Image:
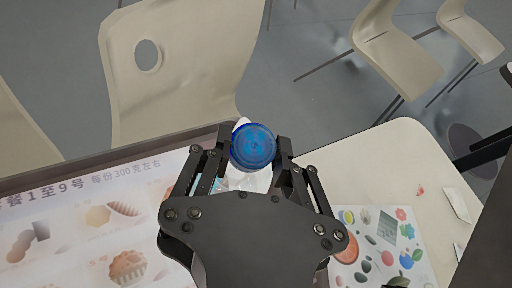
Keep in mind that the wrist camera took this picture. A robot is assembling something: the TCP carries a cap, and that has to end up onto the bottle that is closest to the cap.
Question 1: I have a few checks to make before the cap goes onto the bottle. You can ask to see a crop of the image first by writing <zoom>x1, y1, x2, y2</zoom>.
<zoom>180, 110, 280, 210</zoom>
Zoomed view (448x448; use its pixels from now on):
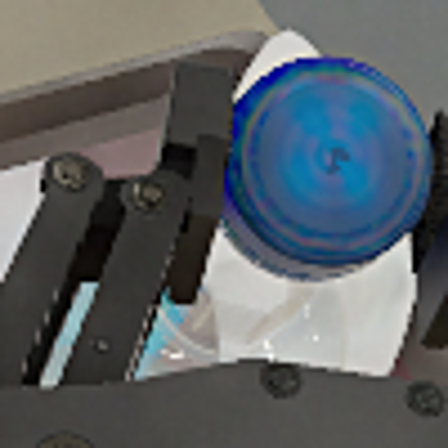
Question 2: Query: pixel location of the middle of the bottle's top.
(252, 248)
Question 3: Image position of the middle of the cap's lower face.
(306, 180)
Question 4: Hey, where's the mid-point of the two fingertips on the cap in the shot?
(326, 120)
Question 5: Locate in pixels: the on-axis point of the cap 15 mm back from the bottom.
(329, 160)
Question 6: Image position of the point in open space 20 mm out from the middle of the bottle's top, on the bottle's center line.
(288, 199)
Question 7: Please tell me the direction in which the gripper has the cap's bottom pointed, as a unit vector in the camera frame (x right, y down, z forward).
[-0.24, 0.22, 0.95]
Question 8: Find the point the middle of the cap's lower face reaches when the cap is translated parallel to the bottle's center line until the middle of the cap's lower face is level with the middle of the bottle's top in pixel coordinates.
(255, 248)
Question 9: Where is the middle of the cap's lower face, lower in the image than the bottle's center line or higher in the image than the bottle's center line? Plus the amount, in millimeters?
0.0 mm
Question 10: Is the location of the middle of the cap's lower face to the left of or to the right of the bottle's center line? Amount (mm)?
Right, 0.6 mm
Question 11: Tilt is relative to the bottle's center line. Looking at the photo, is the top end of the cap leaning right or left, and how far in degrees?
Left, 5°
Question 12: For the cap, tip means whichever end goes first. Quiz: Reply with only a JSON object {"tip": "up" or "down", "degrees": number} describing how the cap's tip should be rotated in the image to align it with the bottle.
{"tip": "down", "degrees": 15}
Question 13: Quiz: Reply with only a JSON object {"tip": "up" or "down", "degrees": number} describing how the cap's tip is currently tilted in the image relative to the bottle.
{"tip": "up", "degrees": 15}
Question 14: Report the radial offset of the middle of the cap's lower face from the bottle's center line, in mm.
0.6 mm
